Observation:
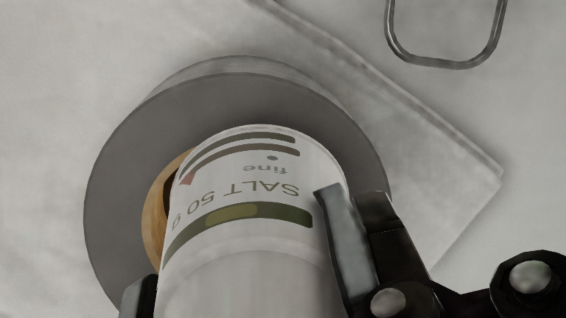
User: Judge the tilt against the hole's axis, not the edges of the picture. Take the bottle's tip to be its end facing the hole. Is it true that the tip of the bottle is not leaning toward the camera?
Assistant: No
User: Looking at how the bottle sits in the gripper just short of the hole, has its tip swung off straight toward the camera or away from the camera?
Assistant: Its tip has swung 9° toward the camera.
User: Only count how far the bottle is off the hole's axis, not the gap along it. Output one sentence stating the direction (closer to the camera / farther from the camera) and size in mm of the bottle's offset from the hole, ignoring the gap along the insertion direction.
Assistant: The bottle is 12.6 mm closer to the camera.
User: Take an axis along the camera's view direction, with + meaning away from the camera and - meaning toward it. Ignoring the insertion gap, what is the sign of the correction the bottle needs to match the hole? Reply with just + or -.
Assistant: +
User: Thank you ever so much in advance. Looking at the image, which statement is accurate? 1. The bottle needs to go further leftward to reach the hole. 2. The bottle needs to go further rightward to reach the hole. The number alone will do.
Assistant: 1
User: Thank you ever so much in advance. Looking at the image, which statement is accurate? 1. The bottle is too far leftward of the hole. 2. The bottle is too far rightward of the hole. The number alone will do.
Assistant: 2
